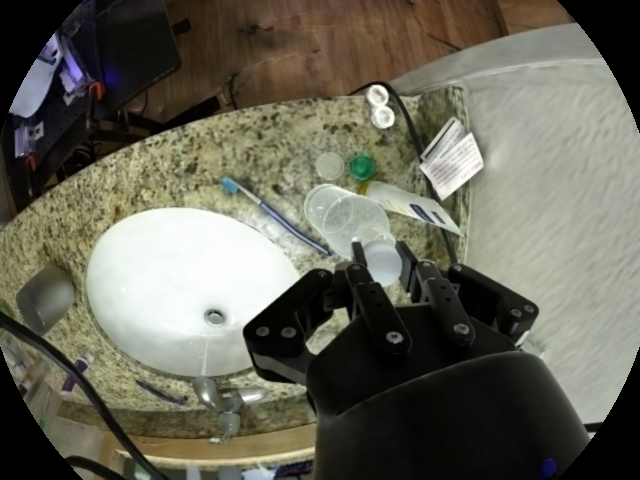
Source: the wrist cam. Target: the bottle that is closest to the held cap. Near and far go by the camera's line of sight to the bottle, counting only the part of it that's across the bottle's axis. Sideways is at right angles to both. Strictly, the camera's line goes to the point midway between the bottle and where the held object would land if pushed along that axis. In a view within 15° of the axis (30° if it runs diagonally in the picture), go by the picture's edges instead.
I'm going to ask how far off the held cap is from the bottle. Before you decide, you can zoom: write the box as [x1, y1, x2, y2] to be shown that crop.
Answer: [310, 200, 410, 300]
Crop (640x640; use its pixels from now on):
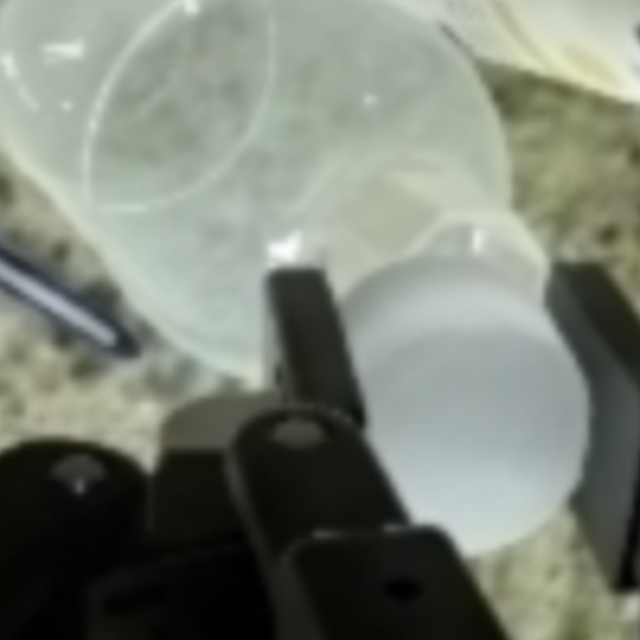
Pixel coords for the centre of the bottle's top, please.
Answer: (466, 300)
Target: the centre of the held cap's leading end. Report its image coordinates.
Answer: (433, 368)
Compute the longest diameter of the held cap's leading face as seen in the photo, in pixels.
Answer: 253
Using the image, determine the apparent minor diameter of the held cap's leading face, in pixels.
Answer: 221
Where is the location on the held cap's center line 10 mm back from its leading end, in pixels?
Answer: (450, 410)
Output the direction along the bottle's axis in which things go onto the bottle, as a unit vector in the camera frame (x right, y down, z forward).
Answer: [-0.25, -0.33, 0.91]
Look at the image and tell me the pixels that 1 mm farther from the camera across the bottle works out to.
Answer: 6.8
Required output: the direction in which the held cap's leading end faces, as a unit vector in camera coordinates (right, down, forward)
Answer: [0.04, -0.37, 0.93]
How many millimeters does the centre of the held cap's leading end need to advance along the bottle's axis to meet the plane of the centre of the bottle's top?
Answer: 4.3 mm
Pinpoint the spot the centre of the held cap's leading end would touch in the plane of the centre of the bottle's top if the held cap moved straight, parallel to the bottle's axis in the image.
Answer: (416, 354)
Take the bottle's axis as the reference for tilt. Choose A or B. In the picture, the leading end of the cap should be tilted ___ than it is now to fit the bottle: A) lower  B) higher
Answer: A
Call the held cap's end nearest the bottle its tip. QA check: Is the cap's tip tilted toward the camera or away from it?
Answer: The tip is tilted 12° away from the camera.
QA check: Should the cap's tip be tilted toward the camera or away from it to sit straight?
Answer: The tip should be tilted 12° toward the camera.
